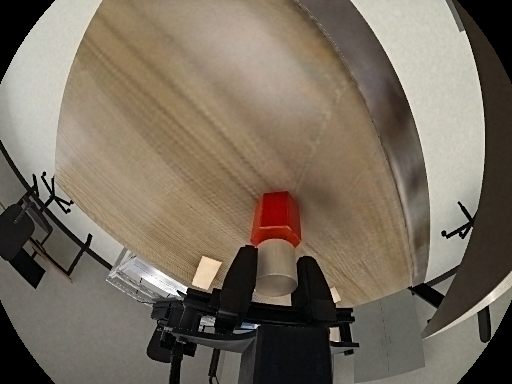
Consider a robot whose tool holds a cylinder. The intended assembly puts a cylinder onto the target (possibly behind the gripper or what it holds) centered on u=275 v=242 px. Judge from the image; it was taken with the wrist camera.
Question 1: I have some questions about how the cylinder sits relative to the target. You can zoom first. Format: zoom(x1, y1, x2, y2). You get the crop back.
zoom(210, 200, 320, 310)
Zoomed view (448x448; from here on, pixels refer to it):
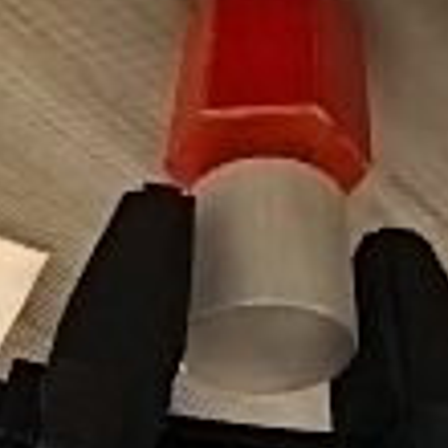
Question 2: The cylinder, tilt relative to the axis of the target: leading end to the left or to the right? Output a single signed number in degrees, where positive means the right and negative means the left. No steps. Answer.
-2
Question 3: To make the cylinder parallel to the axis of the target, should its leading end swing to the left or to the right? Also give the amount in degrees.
2° right
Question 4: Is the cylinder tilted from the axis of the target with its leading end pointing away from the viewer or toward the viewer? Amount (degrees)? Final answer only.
8° away
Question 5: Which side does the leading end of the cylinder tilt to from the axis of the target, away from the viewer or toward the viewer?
away
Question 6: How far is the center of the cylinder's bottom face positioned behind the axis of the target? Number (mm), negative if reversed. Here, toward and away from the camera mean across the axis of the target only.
-4.1
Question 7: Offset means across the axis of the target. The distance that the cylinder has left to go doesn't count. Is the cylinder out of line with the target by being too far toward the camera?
Yes
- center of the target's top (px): (265, 173)
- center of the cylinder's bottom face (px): (266, 212)
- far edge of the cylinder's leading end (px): (263, 261)
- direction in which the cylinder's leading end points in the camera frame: [0.08, -0.51, 0.85]
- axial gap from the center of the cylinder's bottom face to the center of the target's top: 11.9 mm
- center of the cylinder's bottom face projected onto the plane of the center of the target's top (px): (269, 160)
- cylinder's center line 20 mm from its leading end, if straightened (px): (259, 310)
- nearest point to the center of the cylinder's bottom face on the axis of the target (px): (262, 224)
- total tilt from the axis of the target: 8°
